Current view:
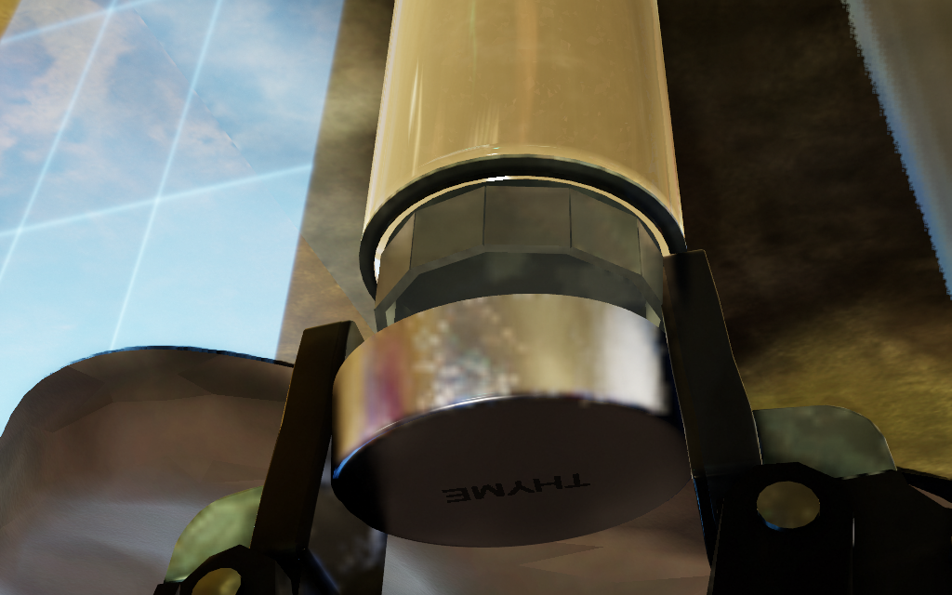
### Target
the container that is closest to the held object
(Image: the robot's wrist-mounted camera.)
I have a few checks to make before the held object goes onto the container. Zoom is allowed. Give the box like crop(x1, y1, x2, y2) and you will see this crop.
crop(330, 75, 850, 595)
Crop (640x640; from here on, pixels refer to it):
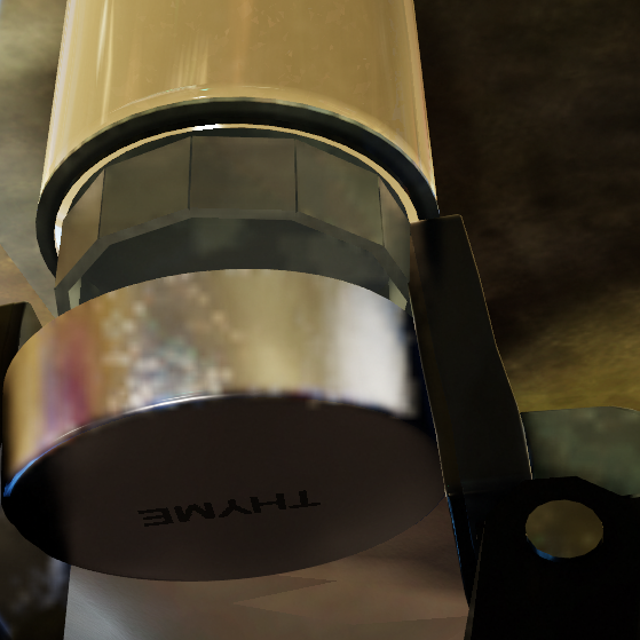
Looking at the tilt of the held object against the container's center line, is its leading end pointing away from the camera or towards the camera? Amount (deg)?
Towards, 2°
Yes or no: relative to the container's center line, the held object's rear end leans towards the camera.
No
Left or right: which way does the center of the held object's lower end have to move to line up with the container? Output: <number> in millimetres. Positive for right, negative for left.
+2
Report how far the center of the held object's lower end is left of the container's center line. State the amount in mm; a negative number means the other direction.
+2
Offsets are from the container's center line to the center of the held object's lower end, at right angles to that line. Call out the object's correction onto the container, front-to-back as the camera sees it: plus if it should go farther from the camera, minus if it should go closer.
-3 mm
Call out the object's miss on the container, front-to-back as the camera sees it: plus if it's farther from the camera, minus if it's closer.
+3 mm
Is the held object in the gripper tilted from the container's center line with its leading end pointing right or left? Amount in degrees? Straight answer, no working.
Left, 6°
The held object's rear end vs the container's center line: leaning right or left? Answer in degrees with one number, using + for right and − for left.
+6
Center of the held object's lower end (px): [218, 389]
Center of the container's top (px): [235, 321]
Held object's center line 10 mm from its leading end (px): [227, 479]
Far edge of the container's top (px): [232, 412]
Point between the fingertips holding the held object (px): [227, 318]
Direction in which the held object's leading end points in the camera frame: [-0.07, -0.82, 0.56]
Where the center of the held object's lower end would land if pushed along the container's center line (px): [219, 338]
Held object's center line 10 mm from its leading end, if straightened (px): [216, 478]
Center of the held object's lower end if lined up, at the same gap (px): [234, 373]
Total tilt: 6°
